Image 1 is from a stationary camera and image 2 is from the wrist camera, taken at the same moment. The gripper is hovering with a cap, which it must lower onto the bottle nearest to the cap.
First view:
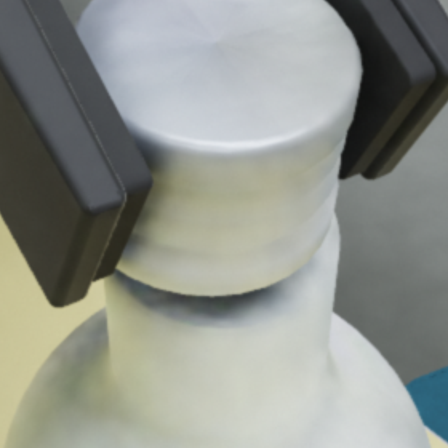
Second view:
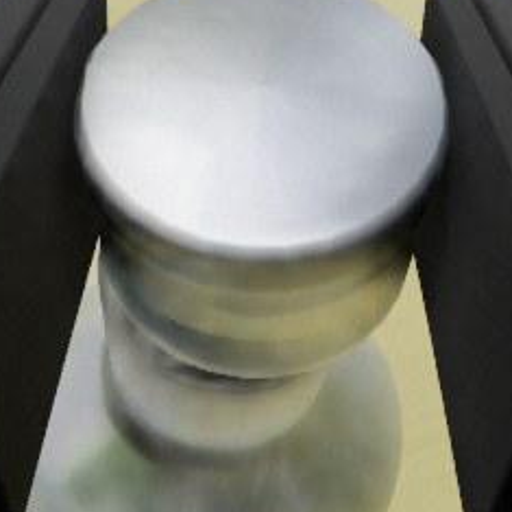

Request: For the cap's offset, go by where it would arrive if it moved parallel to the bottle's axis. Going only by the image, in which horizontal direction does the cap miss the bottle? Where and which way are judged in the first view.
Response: Leftward

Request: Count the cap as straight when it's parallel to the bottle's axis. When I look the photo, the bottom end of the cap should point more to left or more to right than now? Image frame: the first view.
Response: right

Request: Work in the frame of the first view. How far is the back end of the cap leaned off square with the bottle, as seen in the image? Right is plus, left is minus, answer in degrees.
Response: 4.1°
